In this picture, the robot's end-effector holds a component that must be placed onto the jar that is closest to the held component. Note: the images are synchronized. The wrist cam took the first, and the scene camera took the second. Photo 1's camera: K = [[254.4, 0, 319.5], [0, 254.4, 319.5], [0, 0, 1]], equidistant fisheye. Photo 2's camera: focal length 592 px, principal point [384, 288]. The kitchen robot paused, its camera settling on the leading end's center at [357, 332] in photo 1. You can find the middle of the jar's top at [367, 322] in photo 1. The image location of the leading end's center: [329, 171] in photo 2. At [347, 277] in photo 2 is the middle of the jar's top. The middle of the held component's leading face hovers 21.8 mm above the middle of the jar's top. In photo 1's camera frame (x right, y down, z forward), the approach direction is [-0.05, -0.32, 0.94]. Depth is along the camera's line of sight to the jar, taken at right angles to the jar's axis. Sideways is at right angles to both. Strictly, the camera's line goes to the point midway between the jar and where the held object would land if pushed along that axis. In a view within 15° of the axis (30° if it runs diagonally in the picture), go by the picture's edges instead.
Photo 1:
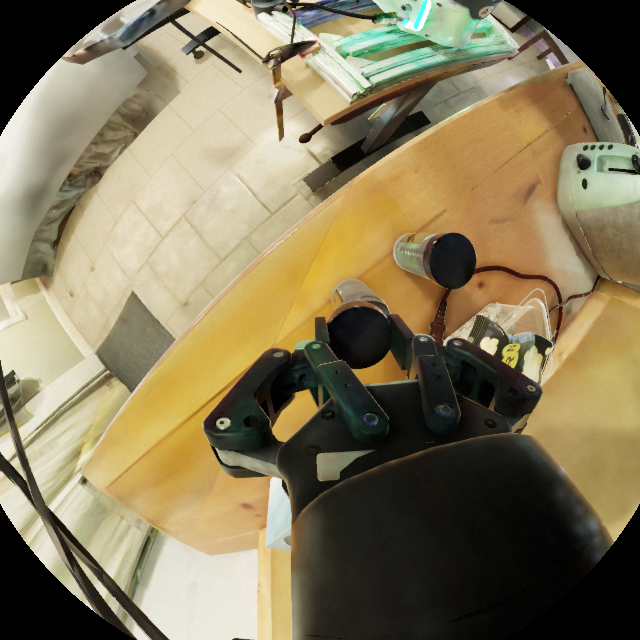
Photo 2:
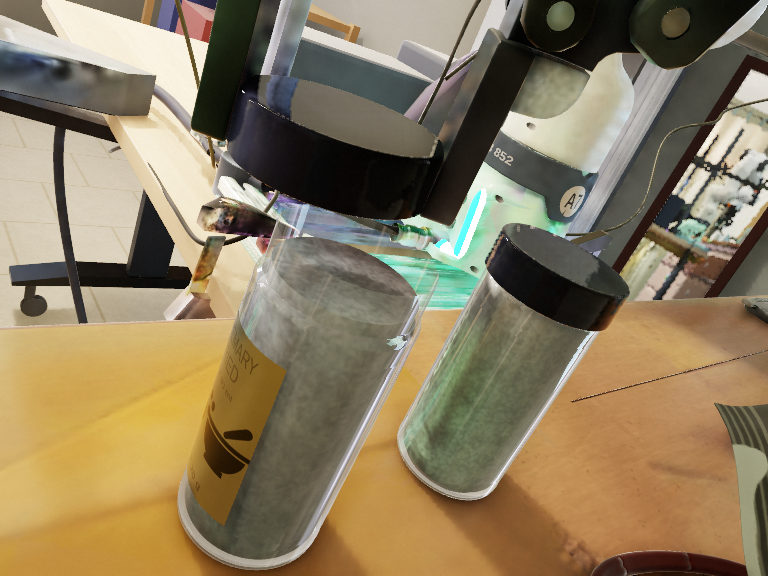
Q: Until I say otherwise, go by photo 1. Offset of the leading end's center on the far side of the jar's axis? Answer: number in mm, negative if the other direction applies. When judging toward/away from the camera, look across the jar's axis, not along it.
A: -7.3

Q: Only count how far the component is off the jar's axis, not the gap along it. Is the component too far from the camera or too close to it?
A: Too close to the camera, by 7.3 mm.

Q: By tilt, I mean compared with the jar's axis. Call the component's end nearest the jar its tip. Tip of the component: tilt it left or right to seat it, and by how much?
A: Left by 4°

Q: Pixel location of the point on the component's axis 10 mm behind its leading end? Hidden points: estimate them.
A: [359, 338]

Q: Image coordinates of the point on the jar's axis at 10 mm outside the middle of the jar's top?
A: [370, 327]

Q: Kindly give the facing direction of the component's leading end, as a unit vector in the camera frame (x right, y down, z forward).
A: [0.01, -0.35, 0.94]

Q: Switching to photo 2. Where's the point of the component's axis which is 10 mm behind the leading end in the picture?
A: [343, 127]

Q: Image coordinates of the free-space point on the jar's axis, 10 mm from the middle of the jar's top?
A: [363, 240]

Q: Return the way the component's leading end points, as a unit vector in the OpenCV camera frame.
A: [-0.32, 0.83, 0.46]

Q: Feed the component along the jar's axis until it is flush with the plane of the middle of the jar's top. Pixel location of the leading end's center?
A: [298, 256]

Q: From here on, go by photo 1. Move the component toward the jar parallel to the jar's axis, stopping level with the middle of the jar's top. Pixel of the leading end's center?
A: [351, 321]

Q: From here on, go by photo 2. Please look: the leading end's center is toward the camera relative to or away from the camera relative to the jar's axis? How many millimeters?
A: Away, 0.7 mm
